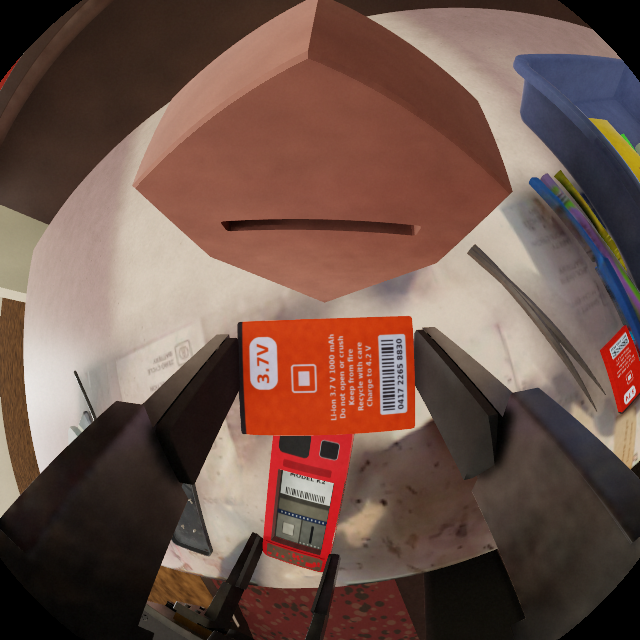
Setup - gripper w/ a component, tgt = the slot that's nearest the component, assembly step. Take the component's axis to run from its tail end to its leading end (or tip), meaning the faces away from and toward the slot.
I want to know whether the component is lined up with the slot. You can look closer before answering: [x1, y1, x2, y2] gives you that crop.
[110, 160, 460, 510]
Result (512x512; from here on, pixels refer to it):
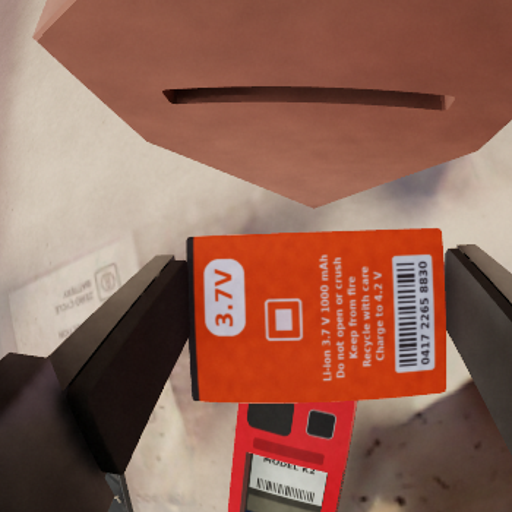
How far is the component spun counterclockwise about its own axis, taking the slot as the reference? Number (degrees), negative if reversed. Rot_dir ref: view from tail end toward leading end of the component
-1
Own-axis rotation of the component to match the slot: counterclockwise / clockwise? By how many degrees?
1° counterclockwise
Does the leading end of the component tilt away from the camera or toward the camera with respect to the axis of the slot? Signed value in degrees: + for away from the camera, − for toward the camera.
-1
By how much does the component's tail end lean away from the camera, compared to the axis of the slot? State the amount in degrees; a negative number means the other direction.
1
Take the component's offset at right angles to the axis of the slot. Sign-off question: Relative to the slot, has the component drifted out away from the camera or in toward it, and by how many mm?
Out away from the camera, 15.6 mm
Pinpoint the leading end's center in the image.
[314, 232]
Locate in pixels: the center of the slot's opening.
[306, 94]
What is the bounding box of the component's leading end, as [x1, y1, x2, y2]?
[184, 227, 443, 238]
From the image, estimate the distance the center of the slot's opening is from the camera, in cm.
7.3 cm
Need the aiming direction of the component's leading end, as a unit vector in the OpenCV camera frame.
[-0.03, -0.99, 0.12]
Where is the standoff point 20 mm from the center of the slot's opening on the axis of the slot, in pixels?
[301, 204]
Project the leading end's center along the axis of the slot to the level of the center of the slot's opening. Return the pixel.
[318, 128]
